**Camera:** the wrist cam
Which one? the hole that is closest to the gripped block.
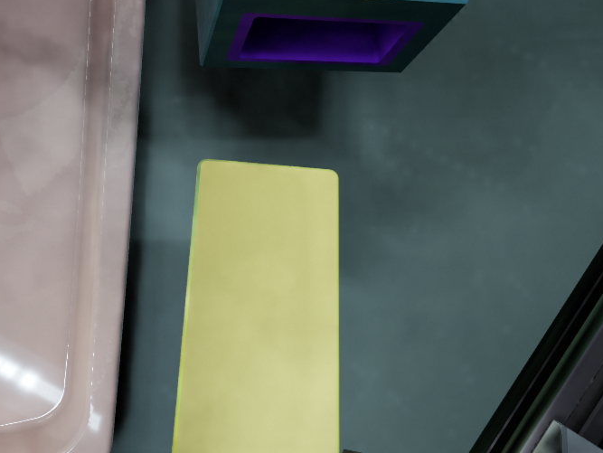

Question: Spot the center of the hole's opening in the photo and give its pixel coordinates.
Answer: [322, 41]

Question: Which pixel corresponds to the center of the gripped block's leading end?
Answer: [266, 174]

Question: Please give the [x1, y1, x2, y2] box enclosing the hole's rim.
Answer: [237, 16, 411, 63]

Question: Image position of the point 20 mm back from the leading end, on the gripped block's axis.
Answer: [261, 281]

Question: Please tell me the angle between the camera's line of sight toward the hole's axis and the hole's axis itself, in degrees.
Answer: 62

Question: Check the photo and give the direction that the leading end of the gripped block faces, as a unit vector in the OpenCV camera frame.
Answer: [0.04, -0.92, 0.38]

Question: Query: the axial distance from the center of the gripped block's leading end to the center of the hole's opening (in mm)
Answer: 26.1

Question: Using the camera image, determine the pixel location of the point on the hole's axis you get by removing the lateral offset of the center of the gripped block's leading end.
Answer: [338, 168]

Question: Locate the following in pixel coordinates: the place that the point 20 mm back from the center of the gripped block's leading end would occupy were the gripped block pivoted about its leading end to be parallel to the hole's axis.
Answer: [276, 283]

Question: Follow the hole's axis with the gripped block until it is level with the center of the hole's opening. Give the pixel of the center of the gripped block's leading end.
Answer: [254, 46]

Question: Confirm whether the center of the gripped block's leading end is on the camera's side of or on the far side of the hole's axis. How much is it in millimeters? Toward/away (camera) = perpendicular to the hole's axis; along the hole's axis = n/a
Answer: 1.7 mm to the camera's side

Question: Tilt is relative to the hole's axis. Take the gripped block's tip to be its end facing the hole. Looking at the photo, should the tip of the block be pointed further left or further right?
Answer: It should be pointed further left.

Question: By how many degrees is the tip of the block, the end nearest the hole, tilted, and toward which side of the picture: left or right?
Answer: 7° to the right

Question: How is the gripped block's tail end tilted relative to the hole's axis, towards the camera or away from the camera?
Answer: towards

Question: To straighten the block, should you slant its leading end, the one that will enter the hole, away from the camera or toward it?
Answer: toward

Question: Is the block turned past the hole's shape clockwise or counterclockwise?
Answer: counterclockwise

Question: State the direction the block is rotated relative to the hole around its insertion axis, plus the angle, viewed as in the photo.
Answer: counterclockwise, 7°
